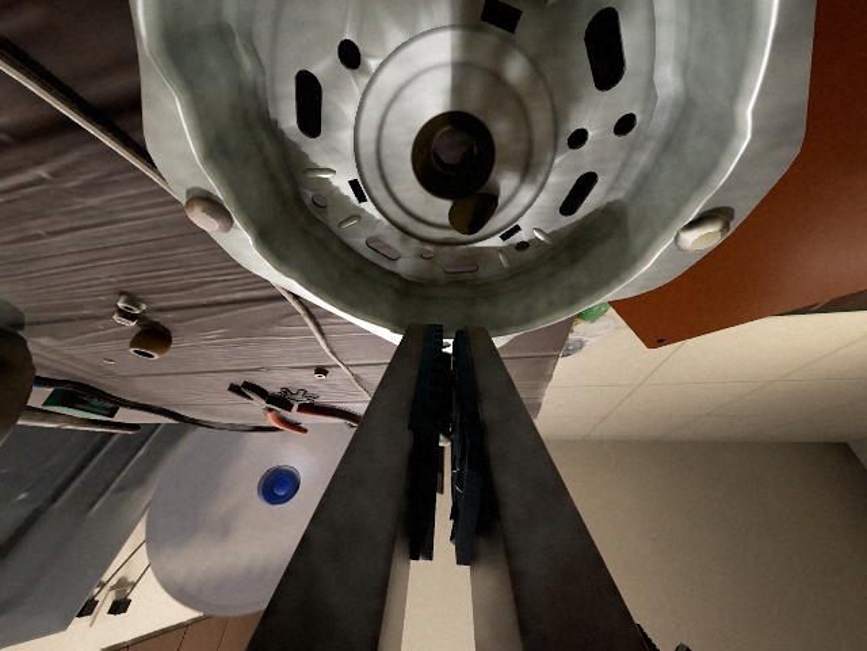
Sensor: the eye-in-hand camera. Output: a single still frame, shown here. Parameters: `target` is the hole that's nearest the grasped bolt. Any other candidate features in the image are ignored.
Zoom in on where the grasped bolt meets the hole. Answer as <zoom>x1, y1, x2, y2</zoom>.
<zoom>370, 290, 560, 480</zoom>
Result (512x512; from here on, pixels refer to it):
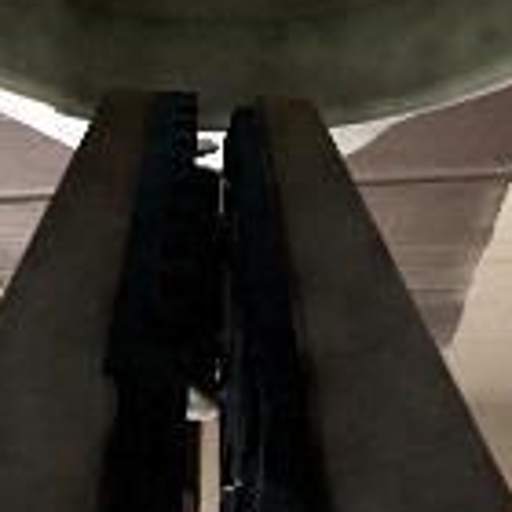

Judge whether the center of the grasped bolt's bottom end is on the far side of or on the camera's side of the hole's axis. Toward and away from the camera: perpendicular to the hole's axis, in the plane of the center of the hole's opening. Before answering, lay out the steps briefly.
Leading end at (203, 169), hole at (199, 147)
Gap along the axis ≈ 4.7 mm
Pushed straight in, it lands at (204, 134)
Its miss has a component of 12.6 px towards the camera
Scale that way ≈ 4.27 px/mm
Offset = 12.6 / 4.27 = 3.0 mm
So: camera's side

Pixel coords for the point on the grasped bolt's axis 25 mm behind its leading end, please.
(193, 403)

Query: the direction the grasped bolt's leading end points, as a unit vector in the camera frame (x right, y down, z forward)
[0.06, -0.85, 0.53]

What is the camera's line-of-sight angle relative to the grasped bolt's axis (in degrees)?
64°

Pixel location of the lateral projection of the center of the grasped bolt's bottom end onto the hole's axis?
(198, 181)

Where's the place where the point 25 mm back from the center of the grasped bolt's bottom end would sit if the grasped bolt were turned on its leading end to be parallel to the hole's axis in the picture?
(196, 401)
